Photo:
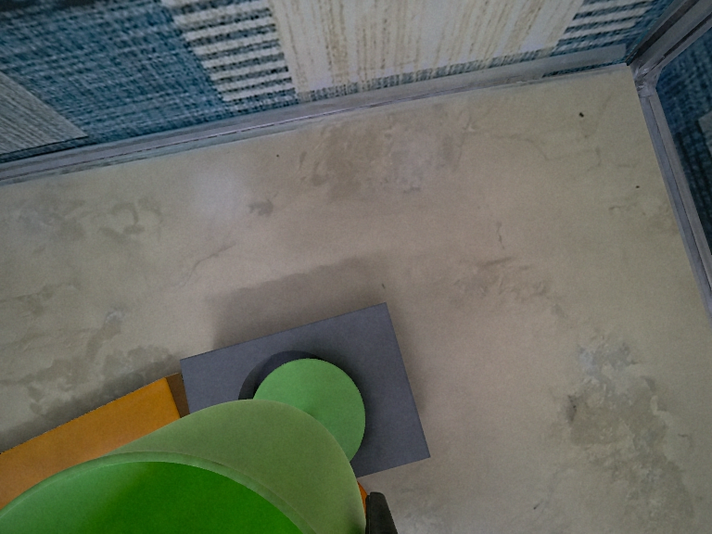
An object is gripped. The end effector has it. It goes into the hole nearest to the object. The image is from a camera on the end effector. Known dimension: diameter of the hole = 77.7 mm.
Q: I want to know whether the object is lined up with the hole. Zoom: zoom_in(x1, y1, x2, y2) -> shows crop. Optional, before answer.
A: zoom_in(180, 254, 460, 534)
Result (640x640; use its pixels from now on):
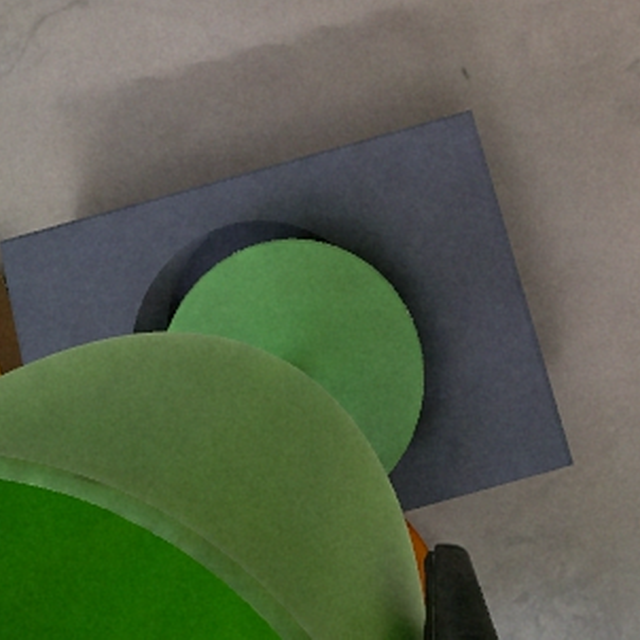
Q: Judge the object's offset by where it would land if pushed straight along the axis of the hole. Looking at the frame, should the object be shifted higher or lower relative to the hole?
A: Higher
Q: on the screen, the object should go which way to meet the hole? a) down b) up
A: b
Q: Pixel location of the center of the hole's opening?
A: [257, 351]
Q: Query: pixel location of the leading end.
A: [291, 374]
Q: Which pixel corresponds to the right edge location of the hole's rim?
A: [385, 353]
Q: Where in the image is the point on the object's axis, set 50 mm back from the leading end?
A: [252, 442]
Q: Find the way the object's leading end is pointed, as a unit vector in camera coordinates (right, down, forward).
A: [0.03, 0.15, 0.99]
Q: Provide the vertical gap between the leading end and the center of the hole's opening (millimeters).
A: 12.5 mm
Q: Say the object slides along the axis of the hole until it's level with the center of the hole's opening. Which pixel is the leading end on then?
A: [298, 361]
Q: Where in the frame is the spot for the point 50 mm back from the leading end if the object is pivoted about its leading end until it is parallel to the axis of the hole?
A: [251, 445]
